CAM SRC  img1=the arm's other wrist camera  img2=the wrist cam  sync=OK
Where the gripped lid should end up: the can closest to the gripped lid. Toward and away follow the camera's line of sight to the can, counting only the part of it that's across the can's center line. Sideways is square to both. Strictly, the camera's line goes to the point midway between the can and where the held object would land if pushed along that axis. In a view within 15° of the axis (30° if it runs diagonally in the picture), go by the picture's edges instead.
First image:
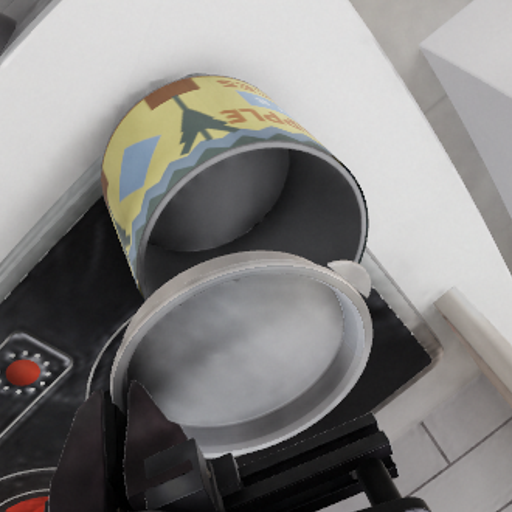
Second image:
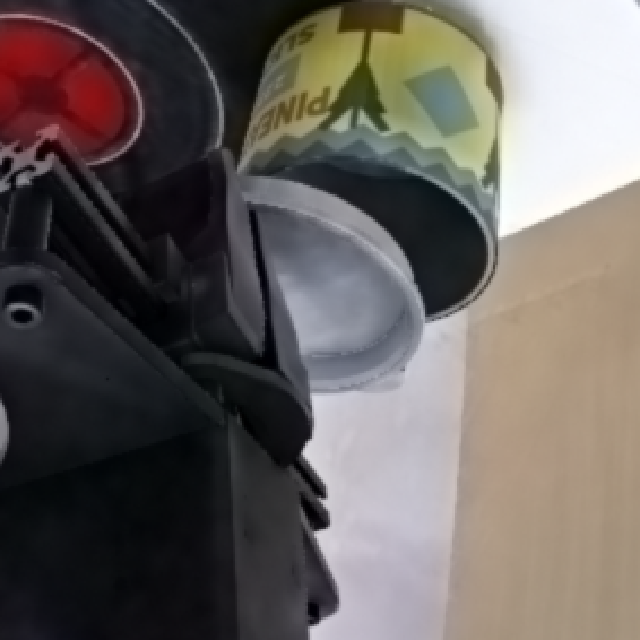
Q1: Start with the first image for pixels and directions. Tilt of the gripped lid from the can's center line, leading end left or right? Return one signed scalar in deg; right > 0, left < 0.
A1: 3
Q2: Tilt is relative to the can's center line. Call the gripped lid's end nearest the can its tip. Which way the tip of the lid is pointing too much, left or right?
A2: It points too much to the right.
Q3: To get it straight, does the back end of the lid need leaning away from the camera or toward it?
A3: Toward the camera
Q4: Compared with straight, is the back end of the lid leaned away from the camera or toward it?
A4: Away from the camera
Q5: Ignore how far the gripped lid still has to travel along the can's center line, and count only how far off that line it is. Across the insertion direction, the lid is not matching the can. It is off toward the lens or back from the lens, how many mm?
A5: Back from the lens, 8.5 mm.
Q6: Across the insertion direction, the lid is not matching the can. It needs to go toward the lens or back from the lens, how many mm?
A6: Toward the lens, 8.5 mm.
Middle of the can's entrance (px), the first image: [258, 254]
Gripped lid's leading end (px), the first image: [236, 346]
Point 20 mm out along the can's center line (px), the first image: [288, 300]
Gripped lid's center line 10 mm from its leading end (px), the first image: [248, 375]
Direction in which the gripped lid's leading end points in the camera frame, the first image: [-0.23, -0.74, 0.63]
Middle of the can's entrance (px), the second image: [359, 250]
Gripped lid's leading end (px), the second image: [279, 272]
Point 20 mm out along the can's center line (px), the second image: [347, 322]
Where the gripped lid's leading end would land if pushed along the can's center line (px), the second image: [291, 213]
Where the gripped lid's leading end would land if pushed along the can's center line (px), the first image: [216, 307]
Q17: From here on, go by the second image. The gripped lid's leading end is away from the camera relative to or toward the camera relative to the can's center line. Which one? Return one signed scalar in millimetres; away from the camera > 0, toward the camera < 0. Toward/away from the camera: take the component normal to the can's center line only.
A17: -8.4
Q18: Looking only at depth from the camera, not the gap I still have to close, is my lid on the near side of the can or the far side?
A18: It's on the near side.
